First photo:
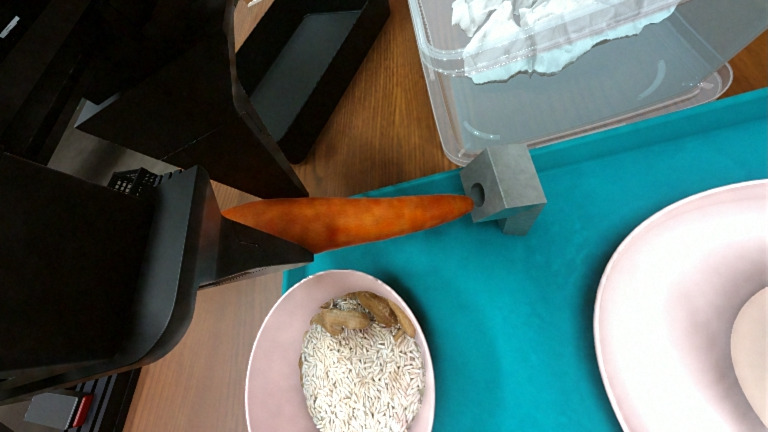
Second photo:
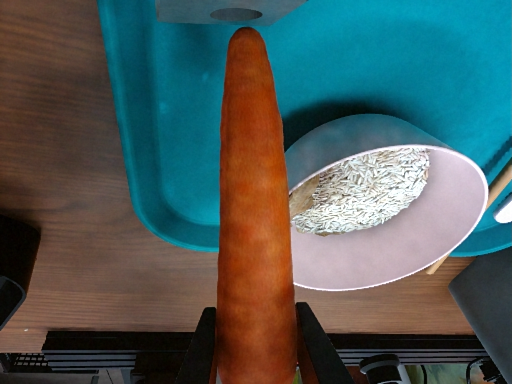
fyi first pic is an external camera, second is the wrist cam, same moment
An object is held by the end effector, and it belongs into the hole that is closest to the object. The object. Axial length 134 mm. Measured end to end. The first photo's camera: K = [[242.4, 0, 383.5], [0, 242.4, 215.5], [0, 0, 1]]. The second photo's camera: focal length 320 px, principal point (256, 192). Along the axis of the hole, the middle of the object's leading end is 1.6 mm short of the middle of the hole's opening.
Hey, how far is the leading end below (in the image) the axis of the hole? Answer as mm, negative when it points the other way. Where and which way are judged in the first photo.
+4.6
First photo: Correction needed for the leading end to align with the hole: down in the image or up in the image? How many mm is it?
Up, 4.6 mm
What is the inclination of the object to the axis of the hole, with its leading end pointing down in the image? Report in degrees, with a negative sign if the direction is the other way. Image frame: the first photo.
0
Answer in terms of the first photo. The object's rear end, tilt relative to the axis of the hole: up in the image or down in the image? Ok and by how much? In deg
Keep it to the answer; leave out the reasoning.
0°
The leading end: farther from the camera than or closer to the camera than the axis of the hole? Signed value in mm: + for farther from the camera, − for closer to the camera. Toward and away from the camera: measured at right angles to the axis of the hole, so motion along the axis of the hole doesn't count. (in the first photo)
+2.8
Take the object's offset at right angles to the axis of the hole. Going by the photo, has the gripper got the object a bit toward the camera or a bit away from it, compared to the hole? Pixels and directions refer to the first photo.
A bit away from the camera, 2.8 mm.
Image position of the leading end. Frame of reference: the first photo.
(473, 203)
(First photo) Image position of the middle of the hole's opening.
(477, 195)
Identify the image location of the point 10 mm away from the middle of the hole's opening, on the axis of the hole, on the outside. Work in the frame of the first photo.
(461, 197)
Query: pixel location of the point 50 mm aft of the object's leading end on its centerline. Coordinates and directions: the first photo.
(388, 214)
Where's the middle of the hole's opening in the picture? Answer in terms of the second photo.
(236, 14)
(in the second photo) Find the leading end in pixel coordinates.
(246, 25)
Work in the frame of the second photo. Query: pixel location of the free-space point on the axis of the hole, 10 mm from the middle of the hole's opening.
(238, 56)
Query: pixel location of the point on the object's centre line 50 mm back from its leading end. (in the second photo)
(251, 199)
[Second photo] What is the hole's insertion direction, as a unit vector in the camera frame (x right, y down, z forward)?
[-0.03, -0.96, -0.27]
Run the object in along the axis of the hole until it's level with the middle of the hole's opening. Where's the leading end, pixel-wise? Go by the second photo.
(246, 19)
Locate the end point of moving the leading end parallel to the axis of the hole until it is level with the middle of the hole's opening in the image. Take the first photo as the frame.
(475, 203)
